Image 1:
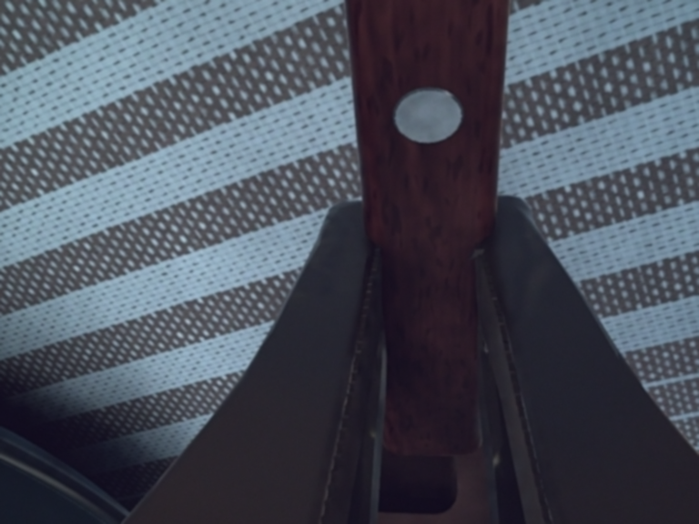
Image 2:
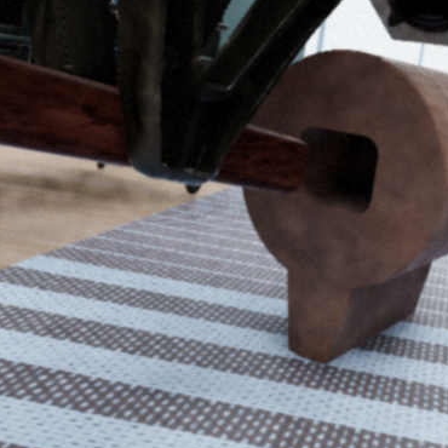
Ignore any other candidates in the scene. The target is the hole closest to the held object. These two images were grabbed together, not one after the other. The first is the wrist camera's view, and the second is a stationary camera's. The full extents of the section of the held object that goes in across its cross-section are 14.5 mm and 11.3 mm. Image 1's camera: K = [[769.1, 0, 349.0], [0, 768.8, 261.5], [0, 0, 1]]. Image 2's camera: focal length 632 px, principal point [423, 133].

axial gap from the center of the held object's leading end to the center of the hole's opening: 10.5 mm
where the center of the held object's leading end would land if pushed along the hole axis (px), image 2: [311, 162]
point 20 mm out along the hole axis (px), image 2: [275, 174]
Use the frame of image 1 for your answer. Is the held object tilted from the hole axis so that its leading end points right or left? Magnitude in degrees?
right, 1 deg
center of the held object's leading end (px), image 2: [281, 163]
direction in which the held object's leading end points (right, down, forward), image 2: [0.38, 0.17, 0.91]
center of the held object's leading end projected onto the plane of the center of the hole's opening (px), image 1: [431, 469]
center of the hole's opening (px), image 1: [392, 465]
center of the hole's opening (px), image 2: [334, 169]
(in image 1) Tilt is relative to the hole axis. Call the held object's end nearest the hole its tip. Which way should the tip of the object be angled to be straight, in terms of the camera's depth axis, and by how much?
Toward the camera, 10°
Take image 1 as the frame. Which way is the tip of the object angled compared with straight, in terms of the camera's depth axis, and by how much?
Away from the camera, 10°
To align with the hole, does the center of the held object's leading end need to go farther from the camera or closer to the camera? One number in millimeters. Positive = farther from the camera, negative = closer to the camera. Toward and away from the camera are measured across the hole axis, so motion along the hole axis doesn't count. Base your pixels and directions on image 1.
0.8
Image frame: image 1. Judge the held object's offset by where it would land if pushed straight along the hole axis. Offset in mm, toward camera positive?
0.8 mm
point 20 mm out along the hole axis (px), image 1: [388, 381]
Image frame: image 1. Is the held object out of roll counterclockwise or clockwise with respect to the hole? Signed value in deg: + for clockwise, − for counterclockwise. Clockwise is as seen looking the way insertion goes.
-1
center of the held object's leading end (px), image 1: [431, 427]
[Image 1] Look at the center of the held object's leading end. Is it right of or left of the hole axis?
right
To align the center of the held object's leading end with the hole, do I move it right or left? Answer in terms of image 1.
left
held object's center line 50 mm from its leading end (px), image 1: [428, 183]
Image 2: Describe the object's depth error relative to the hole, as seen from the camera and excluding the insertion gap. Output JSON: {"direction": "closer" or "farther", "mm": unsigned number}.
{"direction": "farther", "mm": 5.8}
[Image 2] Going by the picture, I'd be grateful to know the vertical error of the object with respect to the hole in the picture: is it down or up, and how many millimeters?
Up, 2.0 mm
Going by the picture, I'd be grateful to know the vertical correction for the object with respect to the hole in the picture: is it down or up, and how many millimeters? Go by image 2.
Down, 2.0 mm
